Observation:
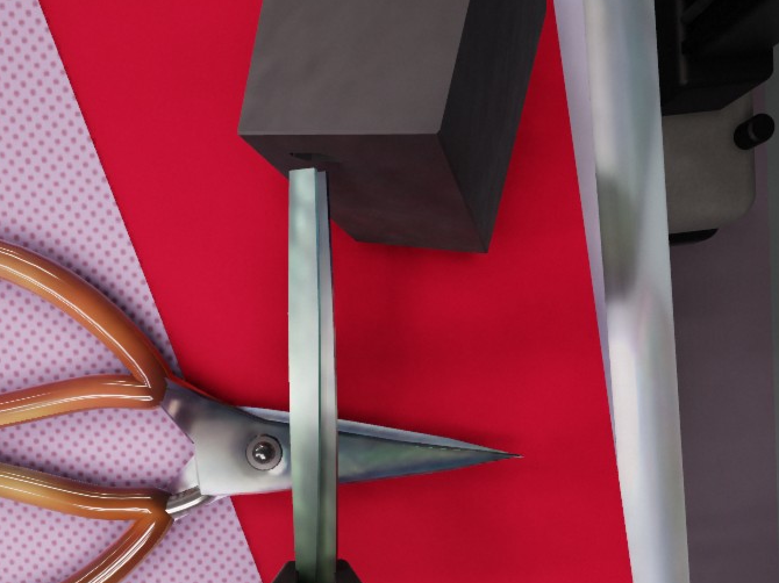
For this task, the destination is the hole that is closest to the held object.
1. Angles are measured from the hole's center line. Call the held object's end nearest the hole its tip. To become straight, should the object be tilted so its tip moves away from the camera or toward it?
It should be tilted so its tip moves away from the camera.

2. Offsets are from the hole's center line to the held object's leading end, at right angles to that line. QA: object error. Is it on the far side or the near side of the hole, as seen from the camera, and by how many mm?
Near side, 9.0 mm

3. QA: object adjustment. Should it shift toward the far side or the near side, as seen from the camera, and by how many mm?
Far side, 9.0 mm

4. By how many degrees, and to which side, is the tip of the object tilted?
14° to the left

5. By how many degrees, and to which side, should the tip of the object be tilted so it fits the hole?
14° to the right

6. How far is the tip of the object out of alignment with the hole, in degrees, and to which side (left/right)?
14 degrees, left
